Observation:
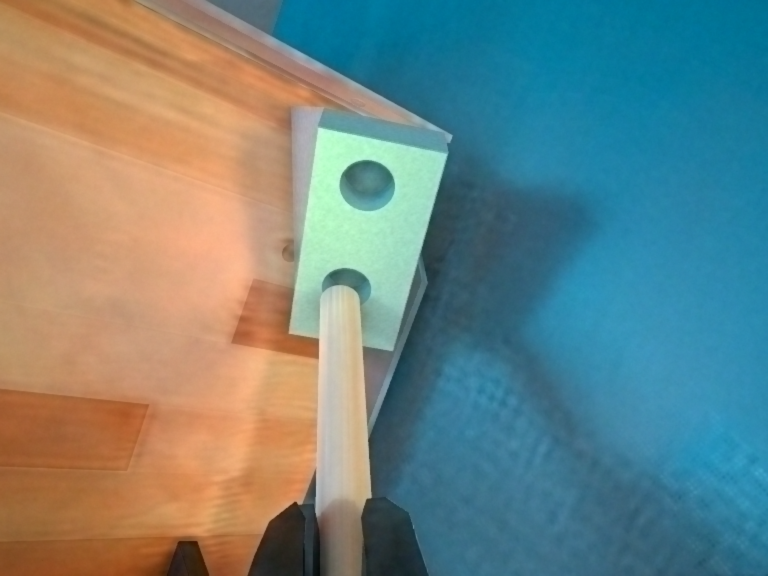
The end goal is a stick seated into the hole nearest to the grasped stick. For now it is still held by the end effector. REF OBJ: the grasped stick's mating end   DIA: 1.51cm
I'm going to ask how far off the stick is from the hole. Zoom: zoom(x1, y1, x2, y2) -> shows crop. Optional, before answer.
zoom(270, 240, 460, 430)
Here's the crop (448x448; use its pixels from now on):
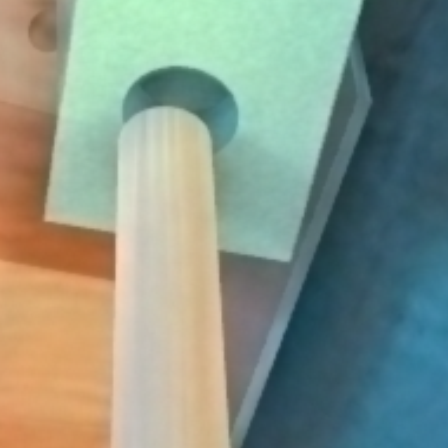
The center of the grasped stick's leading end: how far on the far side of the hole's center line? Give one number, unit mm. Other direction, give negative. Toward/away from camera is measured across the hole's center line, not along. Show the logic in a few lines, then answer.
Leading end at (164, 141), hole at (180, 115)
Gap along the axis ≈ 1.8 mm
Pushed straight in, it lands at (165, 134)
Its miss has a component of 21.4 px farther from the camera
Scale that way ≈ 5.01 px/mm
Offset = 21.4 / 5.01 = 4.3 mm
So: 4.3
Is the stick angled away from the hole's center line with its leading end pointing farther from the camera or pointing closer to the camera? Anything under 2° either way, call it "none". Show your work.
If it were straight, the stick would be seen about 36° from end-on
It's seen about 40° from end-on
Its back end leans 40 - 36 = 4° farther from the camera, so its leading end points closer to the camera
So: closer
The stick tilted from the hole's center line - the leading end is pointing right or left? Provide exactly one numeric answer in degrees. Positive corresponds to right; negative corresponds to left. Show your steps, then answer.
Leading end at (164, 141)
50 mm back along its center line: (165, 378)
If it were straight, that would be at (133, 359)
The difference has a component of 34.4 px right
At about 7.51 px/mm, that's 34.4 / 7.51 = 4.6 mm
Its back end leans asin(4.6 / 50) = 5° that way, so its leading end points left
So: -5
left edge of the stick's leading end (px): (118, 137)
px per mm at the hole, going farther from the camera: 5.1
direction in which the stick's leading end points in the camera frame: [-0.06, -0.62, 0.78]
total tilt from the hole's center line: 6°
